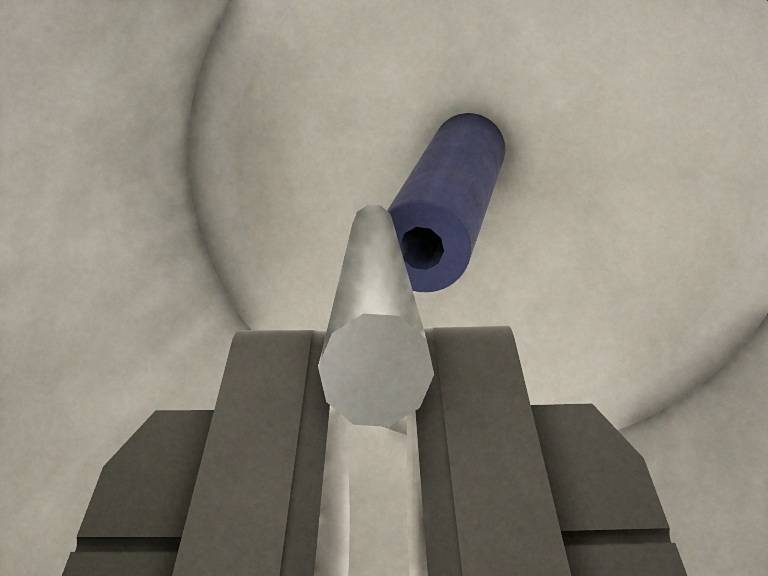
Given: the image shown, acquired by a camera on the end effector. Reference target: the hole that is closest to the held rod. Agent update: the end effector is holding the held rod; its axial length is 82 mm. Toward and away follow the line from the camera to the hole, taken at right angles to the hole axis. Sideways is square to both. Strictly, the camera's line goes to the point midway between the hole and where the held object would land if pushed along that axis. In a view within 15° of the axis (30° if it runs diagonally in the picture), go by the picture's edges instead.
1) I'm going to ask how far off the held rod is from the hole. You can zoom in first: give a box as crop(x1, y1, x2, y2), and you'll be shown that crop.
crop(210, 130, 480, 400)
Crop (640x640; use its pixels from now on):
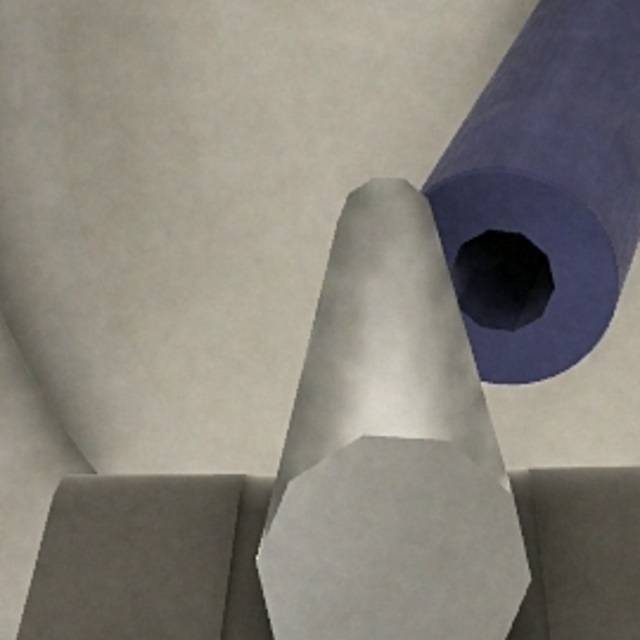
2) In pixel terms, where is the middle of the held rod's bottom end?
x=385, y=225
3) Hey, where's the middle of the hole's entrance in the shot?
x=501, y=281
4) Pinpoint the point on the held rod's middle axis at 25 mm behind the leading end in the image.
x=387, y=272
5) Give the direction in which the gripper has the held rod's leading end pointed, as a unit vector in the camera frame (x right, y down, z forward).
[-0.02, -0.16, 0.99]
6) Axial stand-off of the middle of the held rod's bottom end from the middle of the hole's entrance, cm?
0.30 cm
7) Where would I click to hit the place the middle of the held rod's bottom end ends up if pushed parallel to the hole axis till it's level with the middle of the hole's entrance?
x=397, y=208
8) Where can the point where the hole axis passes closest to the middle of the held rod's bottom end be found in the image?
x=492, y=300
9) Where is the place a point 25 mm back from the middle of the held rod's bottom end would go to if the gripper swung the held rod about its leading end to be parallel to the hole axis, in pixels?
x=269, y=406
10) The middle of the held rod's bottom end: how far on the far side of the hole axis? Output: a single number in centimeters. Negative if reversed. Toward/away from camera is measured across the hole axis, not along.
-0.09
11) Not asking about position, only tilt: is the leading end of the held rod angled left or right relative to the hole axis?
left
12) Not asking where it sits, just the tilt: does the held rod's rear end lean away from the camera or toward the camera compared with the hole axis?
toward
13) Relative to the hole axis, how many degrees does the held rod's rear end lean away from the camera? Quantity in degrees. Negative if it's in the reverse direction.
-20
